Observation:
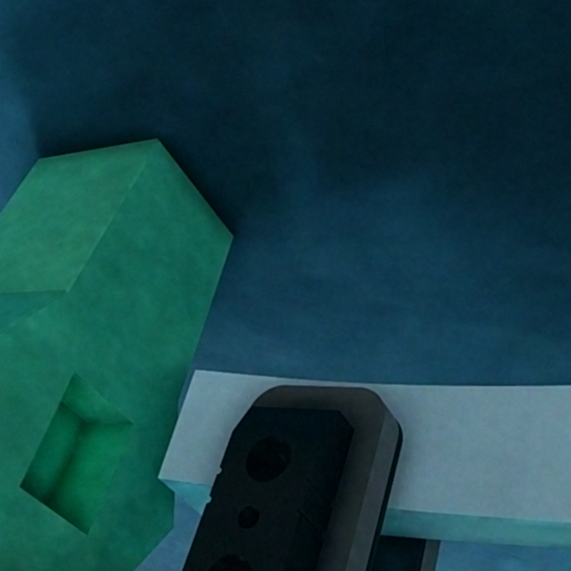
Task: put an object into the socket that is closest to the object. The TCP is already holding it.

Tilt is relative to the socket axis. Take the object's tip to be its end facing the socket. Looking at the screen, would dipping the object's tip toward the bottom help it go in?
No
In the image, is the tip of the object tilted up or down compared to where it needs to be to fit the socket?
down
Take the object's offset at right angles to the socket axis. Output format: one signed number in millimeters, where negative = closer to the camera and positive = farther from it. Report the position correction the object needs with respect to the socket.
-10.9
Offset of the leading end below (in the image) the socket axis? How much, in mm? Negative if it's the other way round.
-2.7
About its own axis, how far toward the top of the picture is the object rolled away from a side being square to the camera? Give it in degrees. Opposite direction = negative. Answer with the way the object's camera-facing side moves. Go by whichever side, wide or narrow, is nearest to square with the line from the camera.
26
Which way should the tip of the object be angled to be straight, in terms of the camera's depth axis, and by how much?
Away from the camera, 2°
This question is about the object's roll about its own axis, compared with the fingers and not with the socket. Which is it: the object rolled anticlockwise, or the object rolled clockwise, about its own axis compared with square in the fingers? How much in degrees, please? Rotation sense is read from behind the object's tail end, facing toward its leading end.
0 degrees
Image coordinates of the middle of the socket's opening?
(80, 453)
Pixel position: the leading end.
(202, 446)
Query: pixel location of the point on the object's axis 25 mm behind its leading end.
(340, 450)
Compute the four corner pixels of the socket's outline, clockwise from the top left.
(74, 371), (133, 424), (87, 535), (19, 486)
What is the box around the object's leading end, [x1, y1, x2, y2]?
[157, 369, 241, 522]
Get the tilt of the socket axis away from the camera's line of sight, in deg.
46
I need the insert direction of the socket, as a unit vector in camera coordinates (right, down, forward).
[-0.83, 0.07, 0.56]
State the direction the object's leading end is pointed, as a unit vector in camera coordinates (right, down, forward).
[-0.85, 0.10, 0.52]
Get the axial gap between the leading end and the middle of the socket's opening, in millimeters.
16.5
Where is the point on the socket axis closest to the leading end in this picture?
(158, 460)
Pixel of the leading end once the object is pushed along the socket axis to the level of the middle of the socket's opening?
(127, 440)
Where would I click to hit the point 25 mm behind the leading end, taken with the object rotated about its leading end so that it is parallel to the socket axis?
(337, 455)
